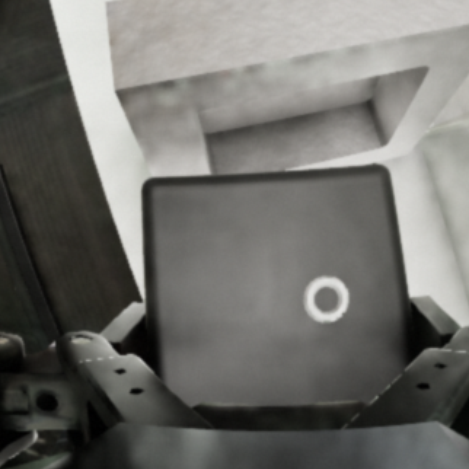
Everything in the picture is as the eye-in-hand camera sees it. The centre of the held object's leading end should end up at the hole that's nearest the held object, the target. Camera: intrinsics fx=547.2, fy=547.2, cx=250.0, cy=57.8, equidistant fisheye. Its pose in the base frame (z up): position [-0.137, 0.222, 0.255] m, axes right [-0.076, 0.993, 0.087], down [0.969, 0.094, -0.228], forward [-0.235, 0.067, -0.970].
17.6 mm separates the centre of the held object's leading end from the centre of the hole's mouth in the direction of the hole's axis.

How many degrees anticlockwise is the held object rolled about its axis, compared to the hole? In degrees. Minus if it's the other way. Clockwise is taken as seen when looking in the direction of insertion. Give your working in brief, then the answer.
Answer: Across its leading end, its midline runs from [147, 201] to [360, 188]
Matched to the hole, that would run from [148, 204] to [363, 185]
So it's rolled about 7° clockwise
Answer: -7
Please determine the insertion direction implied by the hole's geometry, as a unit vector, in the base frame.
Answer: [-0.92, -0.27, -0.30]
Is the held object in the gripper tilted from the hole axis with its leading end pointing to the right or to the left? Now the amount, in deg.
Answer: right, 8 degrees
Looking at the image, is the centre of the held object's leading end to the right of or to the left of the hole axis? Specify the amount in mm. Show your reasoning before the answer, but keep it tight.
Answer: Leading end at [257, 196], hole at [309, 133]
Gap along the axis ≈ 17.6 mm
Pushed straight in, it lands at [246, 150]
Its miss has a component of 65.6 px to the left
Scale that way ≈ 2.83 px/mm
Offset = 65.6 / 2.83 = 23.2 mm
Answer: left, 23.2 mm
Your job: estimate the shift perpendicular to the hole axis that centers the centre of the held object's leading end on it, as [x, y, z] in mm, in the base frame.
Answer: [-7.3, 21.8, 3.1]
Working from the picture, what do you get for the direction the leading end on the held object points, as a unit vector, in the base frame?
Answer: [-0.96, -0.15, -0.24]
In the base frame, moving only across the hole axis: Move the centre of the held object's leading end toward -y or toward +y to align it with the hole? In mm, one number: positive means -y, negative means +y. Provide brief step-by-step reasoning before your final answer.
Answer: Move to the right ≈ 23.2 mm, along [-0.32, 0.93, 0.15]
Move further from the camera ≈ 0.4 mm, along [0.24, 0.23, -0.94]
y: 23.2 × 0.93 + 0.4 × 0.23 = 21.7 mm
Answer: -21.7
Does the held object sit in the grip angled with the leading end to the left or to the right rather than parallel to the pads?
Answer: left
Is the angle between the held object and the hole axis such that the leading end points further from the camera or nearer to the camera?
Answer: nearer
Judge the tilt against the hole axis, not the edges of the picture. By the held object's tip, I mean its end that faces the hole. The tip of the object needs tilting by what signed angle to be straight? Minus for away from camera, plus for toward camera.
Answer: -2°
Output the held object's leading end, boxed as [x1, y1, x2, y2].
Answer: [143, 159, 398, 220]
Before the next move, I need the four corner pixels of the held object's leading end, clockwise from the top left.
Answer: [143, 174], [398, 159], [332, 209], [149, 220]
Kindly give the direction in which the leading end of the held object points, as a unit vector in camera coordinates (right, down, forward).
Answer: [-0.10, -0.89, 0.45]
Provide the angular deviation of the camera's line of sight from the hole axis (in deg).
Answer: 70 degrees
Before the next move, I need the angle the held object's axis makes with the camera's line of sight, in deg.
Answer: 78 degrees
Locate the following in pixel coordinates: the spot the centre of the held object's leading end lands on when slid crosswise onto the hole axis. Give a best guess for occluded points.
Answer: [322, 179]
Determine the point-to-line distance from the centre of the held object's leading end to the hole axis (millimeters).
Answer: 23.2 mm
